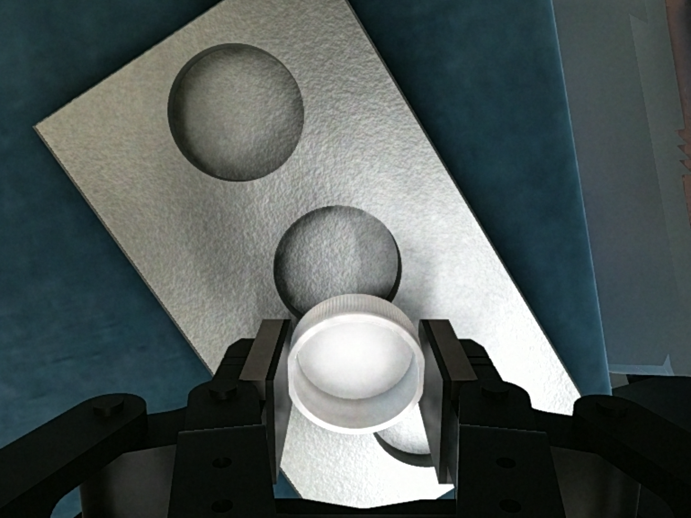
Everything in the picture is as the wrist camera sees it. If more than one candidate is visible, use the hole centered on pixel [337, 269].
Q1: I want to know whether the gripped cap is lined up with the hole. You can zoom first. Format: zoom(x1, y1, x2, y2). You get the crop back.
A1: zoom(200, 100, 610, 510)
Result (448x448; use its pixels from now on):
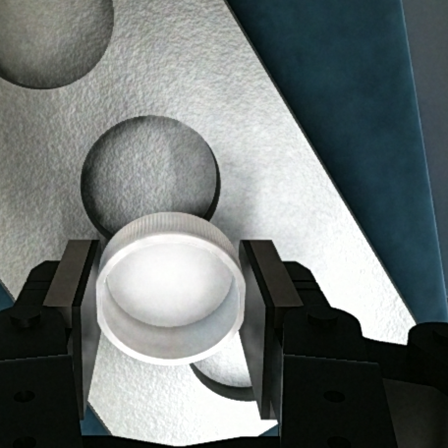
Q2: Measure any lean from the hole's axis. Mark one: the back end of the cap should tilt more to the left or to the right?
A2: right
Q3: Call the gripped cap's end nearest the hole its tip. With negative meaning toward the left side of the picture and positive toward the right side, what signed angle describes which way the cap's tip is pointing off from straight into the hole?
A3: +3°
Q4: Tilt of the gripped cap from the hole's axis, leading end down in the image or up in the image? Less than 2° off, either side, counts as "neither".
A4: Up
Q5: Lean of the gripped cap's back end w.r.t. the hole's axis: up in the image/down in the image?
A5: Down
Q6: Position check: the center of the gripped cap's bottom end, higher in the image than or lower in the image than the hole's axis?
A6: Lower
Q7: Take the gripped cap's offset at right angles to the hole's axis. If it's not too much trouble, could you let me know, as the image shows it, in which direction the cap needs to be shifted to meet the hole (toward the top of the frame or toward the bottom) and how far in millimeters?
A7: Toward the top of the frame, 17.7 mm
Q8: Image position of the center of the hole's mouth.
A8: [150, 185]
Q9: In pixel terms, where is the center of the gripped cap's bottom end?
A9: [169, 270]
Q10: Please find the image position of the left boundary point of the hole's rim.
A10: [80, 186]
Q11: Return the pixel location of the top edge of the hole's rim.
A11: [150, 115]
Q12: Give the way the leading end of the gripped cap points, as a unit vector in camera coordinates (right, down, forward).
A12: [0.00, -0.39, 0.92]
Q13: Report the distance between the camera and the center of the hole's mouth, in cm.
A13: 16.5 cm
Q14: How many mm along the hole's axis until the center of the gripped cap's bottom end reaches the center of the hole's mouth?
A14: Hard to tell when looking along the axis: about 3 to 21 mm. A side view would help.
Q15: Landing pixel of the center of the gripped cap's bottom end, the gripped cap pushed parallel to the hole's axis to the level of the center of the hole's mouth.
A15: [166, 257]
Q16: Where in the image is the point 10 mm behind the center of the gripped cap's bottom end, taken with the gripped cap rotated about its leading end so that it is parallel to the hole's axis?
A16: [172, 285]
